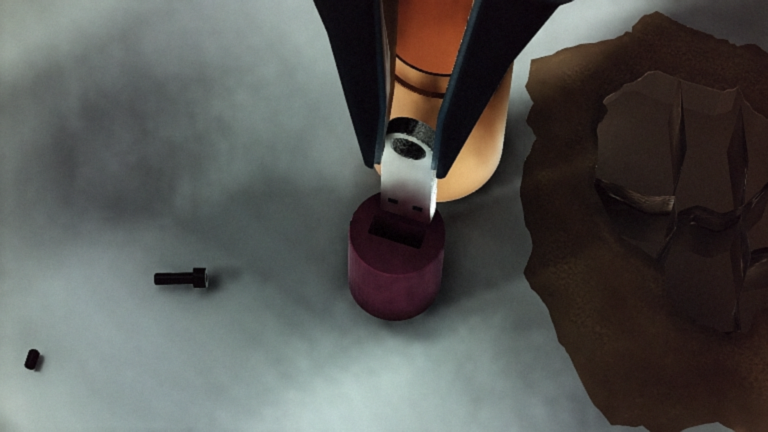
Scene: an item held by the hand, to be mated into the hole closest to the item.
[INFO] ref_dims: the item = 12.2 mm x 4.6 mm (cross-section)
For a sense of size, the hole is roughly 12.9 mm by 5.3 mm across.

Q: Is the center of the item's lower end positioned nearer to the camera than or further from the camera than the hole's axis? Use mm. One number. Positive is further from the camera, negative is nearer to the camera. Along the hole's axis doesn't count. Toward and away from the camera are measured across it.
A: 5.2
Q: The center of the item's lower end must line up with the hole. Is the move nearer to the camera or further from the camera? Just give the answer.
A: Nearer
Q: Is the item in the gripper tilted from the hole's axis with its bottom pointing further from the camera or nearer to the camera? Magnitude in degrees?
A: 1° nearer
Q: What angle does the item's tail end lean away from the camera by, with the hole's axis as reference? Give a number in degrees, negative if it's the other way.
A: 1
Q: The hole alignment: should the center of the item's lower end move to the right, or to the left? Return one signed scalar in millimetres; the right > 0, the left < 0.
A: -2.1
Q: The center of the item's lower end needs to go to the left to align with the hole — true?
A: Yes
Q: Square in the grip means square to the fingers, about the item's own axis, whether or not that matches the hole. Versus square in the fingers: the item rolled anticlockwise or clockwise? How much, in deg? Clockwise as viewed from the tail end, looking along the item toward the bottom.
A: 9° clockwise
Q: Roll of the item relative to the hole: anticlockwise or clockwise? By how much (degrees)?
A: 0°
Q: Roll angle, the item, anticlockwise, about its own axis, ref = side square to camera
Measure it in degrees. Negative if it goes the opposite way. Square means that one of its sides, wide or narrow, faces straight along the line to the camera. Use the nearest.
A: -17
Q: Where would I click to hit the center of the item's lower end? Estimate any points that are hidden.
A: [407, 209]
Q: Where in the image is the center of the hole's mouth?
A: [397, 231]
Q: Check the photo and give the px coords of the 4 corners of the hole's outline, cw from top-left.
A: [374, 213], [427, 230], [419, 249], [367, 233]
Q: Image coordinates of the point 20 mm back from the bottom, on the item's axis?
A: [409, 168]
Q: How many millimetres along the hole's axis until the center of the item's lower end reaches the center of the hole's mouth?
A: 1.7 mm
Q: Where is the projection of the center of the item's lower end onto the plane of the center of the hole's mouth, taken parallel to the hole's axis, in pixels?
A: [407, 212]
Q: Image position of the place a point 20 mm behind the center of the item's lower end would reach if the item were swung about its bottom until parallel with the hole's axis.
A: [410, 169]
